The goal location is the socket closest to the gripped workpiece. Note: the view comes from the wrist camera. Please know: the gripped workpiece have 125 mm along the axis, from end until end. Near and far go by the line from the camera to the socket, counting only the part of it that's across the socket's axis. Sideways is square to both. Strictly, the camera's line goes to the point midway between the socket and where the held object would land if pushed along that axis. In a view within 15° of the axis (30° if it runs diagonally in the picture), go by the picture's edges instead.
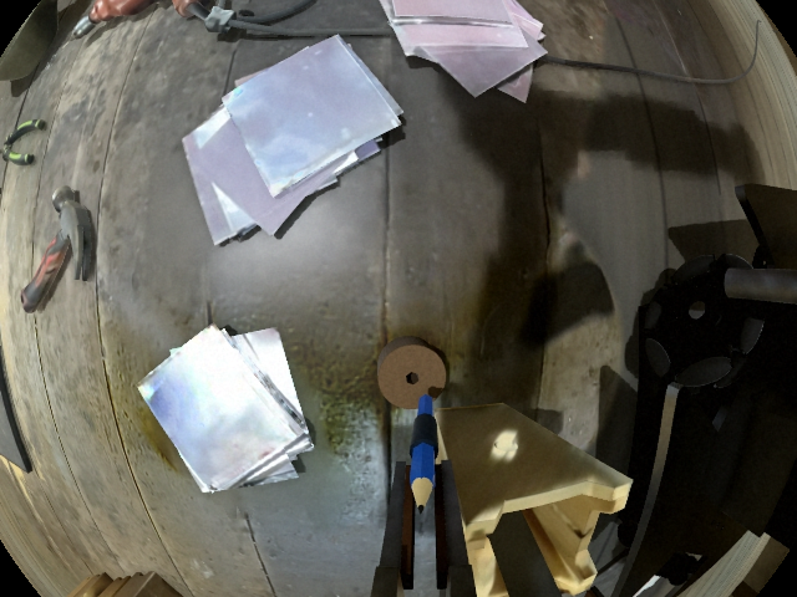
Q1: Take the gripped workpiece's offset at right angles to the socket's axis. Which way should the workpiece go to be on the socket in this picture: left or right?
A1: left
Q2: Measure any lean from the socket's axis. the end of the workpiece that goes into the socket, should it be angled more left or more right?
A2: left
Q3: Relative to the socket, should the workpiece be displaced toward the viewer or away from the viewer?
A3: Toward the viewer
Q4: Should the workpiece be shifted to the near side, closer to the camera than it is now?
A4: Yes
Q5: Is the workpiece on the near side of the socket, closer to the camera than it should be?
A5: No
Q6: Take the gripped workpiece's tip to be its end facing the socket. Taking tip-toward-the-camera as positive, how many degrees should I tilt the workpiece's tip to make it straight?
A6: 10 degrees
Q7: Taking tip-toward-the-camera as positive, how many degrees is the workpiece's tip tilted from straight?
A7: -10 degrees
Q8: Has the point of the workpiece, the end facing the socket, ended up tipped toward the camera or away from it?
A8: Away from it
